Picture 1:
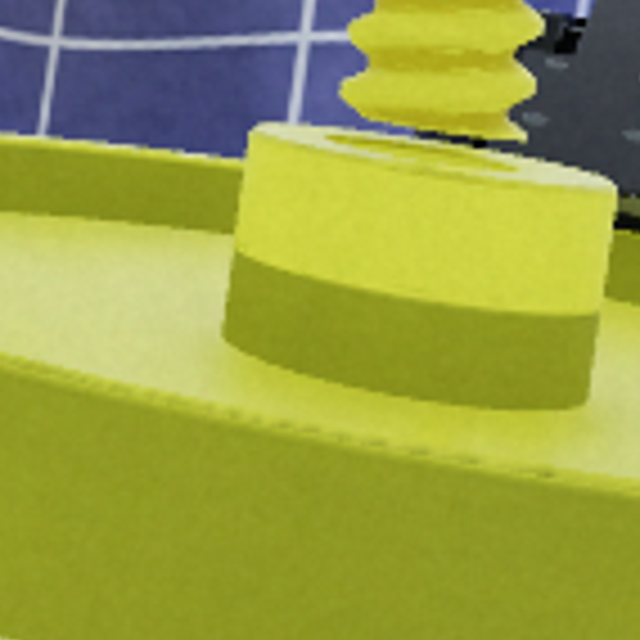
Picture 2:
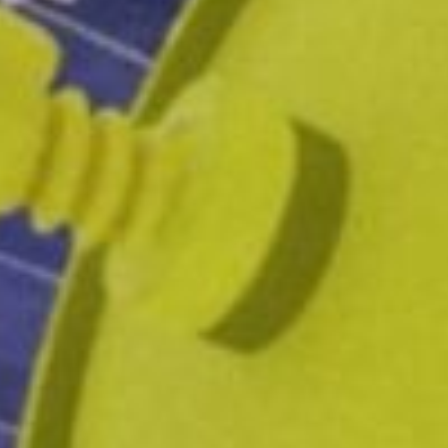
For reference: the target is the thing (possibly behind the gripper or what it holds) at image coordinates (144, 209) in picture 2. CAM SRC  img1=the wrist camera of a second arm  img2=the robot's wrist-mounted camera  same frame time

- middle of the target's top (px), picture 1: (439, 126)
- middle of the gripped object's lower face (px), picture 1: (431, 153)
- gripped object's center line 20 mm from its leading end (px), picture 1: (406, 327)
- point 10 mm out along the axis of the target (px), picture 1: (429, 211)
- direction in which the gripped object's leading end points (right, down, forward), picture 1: [0.14, -0.99, 0.00]
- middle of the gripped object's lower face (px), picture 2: (158, 189)
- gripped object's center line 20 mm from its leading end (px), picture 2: (260, 234)
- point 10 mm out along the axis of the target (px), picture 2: (198, 233)
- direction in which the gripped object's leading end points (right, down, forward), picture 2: [-0.84, -0.34, -0.42]
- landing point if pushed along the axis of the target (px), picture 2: (143, 182)
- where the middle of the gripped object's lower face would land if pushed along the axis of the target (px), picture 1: (434, 129)
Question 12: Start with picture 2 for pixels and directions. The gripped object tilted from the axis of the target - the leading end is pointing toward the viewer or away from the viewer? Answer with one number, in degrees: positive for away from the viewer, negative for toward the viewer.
1
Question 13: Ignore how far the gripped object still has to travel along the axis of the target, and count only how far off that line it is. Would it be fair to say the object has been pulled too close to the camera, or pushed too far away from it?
pushed
